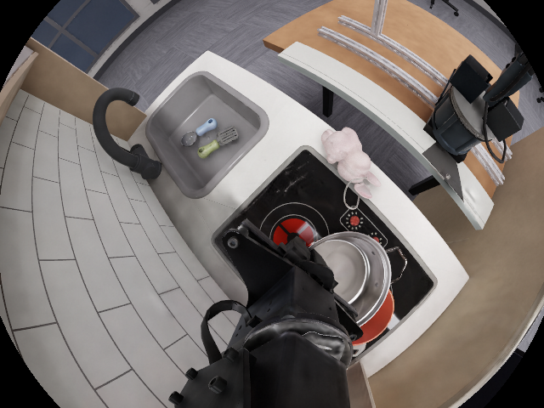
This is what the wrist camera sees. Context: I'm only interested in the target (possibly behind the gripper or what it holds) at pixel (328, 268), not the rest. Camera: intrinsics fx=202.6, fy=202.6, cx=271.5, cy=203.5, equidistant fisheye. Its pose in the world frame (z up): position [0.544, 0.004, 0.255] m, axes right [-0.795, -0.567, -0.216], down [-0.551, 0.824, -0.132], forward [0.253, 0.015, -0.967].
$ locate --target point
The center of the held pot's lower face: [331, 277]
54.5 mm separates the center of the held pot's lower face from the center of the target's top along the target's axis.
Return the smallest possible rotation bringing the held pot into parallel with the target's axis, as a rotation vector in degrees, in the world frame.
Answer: [-1, 17, 0]

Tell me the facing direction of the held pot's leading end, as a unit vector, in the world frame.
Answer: [0.30, 0.02, -0.95]

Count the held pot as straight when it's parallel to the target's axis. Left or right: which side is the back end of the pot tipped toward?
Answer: Right

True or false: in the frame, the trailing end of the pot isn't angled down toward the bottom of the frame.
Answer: False

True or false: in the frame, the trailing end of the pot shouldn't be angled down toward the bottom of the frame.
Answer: True

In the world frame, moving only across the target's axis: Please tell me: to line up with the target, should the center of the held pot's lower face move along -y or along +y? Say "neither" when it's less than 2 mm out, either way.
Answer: neither

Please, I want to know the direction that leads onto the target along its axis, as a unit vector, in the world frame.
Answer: [0.00, 0.00, -1.00]
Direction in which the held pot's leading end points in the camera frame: [-0.04, -0.02, 1.00]
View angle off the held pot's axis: 29°
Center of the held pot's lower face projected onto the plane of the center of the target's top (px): [328, 267]
